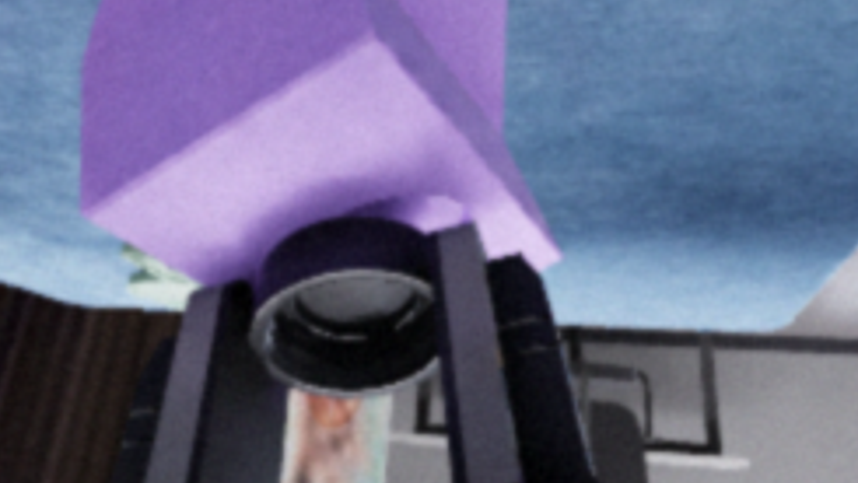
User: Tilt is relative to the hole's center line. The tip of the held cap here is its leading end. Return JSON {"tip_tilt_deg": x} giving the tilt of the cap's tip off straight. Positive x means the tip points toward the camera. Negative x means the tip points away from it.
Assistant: {"tip_tilt_deg": -7.9}
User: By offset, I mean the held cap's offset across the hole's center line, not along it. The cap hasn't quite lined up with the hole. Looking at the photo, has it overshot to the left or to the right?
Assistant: It has overshot to the left.
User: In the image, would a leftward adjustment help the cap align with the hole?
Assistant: No
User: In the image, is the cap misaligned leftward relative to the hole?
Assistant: Yes
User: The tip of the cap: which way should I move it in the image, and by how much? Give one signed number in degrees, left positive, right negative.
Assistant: 11.7°
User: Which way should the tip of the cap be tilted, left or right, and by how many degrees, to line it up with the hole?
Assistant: Left, 11.7 degrees
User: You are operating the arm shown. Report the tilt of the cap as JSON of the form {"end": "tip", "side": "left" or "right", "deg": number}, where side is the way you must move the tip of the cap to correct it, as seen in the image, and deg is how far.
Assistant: {"end": "tip", "side": "left", "deg": 11.7}
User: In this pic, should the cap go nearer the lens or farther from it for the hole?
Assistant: Farther
